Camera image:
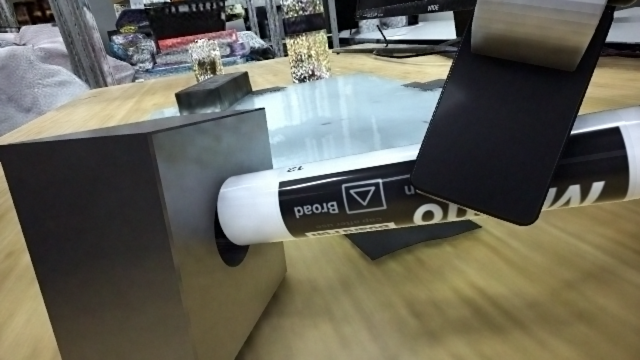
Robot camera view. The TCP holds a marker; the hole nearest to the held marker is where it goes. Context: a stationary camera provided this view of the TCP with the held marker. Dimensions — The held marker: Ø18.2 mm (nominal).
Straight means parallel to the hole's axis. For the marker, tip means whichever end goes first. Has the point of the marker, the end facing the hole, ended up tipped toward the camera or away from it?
Away from it

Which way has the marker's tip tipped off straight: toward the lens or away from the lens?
Away from the lens, by 10°.

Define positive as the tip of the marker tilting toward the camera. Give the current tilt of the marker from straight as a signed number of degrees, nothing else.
-10

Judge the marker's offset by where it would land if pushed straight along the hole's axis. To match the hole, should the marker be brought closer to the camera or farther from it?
Farther

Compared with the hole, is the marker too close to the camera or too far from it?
Too close

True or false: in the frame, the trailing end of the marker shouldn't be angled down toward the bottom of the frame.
False

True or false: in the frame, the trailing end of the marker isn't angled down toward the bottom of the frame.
True

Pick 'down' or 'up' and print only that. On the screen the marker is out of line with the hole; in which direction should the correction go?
down

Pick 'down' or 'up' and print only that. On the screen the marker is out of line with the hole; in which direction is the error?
up
